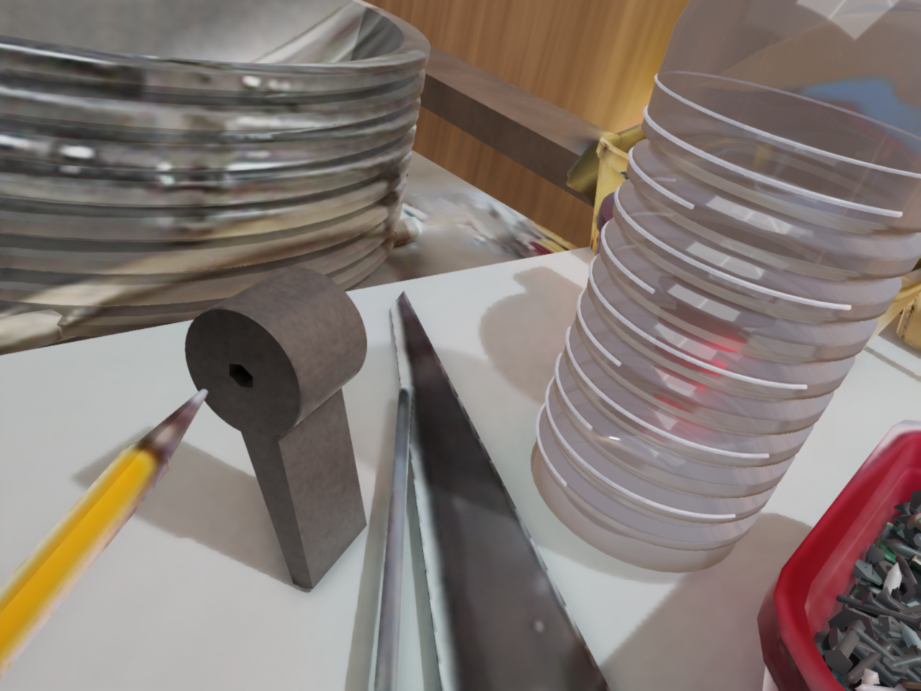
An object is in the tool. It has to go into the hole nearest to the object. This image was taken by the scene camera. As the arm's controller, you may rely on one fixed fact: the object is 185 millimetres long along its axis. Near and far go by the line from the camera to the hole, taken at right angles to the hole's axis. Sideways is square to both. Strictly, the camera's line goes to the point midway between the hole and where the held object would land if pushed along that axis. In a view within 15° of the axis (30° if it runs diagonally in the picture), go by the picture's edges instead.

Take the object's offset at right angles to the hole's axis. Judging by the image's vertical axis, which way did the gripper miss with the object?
Up
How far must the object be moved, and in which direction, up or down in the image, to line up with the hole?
1.9 mm down
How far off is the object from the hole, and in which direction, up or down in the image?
1.9 mm up
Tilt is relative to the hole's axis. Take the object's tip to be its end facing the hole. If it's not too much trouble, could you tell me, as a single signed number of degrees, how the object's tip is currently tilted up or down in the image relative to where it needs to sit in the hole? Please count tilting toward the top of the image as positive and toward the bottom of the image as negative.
+14°
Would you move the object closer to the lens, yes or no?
Yes
